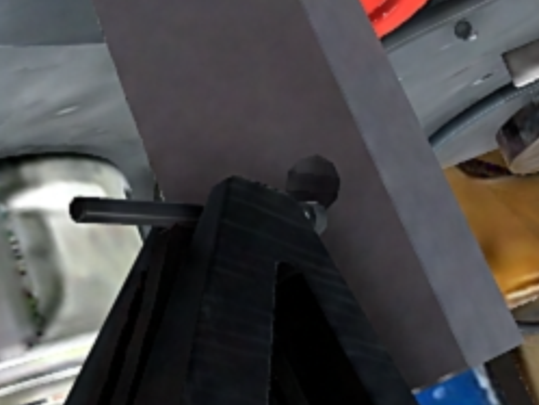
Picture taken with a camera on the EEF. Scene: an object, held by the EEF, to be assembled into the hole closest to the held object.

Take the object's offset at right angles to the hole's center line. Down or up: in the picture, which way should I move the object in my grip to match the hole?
up
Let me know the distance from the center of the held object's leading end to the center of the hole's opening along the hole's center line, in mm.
2.4 mm
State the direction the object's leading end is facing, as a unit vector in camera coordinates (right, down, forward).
[0.62, 0.22, 0.75]
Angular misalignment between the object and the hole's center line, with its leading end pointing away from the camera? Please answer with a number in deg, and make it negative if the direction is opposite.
-12.1
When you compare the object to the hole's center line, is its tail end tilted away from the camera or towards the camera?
Away
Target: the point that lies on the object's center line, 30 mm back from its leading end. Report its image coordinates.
(129, 212)
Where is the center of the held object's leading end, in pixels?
(315, 219)
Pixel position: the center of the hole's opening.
(312, 184)
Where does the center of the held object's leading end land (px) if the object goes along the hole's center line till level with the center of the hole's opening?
(323, 219)
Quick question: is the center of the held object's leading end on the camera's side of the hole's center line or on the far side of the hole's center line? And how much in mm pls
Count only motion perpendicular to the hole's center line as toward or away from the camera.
Camera's side, 1.8 mm
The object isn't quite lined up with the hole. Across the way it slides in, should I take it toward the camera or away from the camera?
away
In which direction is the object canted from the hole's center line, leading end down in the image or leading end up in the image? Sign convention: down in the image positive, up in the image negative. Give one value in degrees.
-0.8
